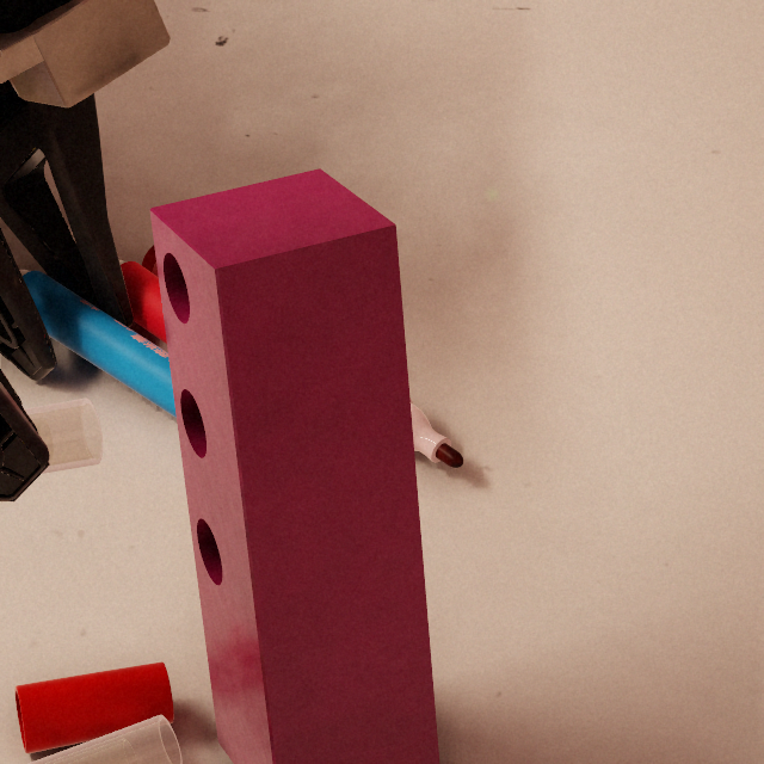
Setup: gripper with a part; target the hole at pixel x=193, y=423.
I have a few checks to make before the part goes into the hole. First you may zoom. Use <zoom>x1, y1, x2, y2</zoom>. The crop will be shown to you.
<zoom>40, 250, 330, 540</zoom>
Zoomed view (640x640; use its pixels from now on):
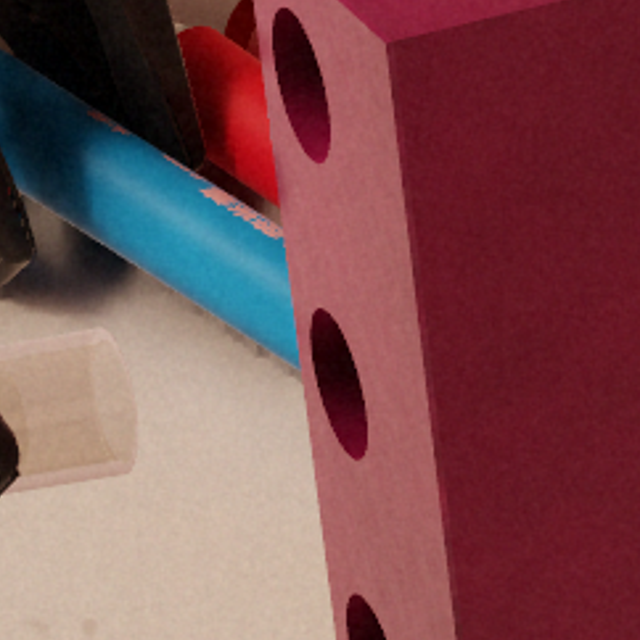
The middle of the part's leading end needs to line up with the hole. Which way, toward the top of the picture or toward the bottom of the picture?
down
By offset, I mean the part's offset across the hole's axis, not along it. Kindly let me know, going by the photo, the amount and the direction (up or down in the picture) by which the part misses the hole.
Up, 4.3 mm
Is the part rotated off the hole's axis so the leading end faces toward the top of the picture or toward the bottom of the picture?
down
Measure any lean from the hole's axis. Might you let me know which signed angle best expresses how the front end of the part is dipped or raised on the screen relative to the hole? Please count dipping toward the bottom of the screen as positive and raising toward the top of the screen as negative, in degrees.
+4°
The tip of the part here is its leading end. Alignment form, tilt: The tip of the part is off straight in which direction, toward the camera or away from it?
The tip is off straight by 3° away from the camera.
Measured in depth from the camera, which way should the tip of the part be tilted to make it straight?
Toward the camera
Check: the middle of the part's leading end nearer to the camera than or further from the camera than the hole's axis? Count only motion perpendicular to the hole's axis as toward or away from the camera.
nearer
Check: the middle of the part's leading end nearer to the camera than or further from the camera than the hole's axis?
nearer
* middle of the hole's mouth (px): [338, 384]
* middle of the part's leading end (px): [114, 400]
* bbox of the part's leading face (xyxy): [89, 327, 139, 474]
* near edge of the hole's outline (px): [359, 379]
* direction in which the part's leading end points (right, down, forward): [0.90, -0.16, 0.40]
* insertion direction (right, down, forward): [0.91, -0.24, 0.34]
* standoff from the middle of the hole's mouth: 26.3 mm
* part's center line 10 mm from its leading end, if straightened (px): [19, 425]
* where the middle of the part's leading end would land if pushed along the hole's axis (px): [356, 337]
